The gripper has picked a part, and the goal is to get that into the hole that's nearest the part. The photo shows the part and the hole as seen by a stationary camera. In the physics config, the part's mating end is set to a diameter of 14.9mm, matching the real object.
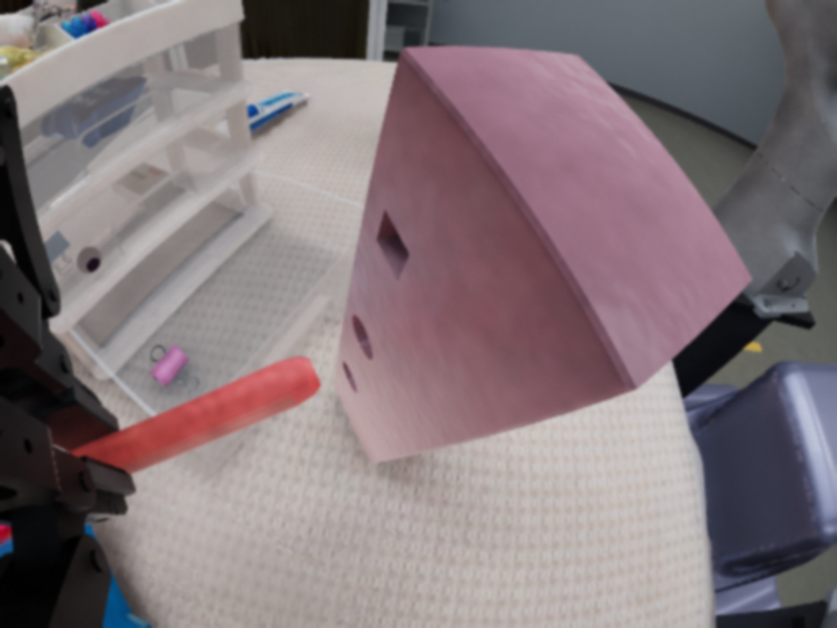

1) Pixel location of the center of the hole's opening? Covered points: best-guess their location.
[362, 337]
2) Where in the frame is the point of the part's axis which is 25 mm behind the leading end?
[241, 402]
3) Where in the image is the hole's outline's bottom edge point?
[371, 359]
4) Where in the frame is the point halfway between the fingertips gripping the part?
[94, 460]
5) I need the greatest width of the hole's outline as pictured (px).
49
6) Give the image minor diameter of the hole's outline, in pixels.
11
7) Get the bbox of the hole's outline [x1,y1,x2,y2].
[352, 314, 372, 359]
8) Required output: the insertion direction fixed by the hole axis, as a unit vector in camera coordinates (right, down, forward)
[0.86, -0.34, 0.37]
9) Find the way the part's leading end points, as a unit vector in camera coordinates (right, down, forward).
[0.88, -0.36, 0.29]
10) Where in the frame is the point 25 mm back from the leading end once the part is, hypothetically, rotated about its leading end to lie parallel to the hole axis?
[239, 401]
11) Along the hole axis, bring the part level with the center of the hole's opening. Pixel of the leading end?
[369, 350]
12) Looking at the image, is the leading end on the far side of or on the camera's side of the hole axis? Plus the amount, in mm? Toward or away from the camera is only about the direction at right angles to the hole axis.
Hard to tell from this view: somewhere between 11.0 mm to the camera's side and 1.0 mm to the camera's side. I'd look again from closer, or from another side.
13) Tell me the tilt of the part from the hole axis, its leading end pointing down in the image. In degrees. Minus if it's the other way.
-1
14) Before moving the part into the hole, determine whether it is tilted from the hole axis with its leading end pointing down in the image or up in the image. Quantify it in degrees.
1° up
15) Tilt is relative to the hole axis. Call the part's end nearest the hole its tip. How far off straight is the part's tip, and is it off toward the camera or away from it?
5°, toward the camera
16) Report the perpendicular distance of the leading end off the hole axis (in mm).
5.8
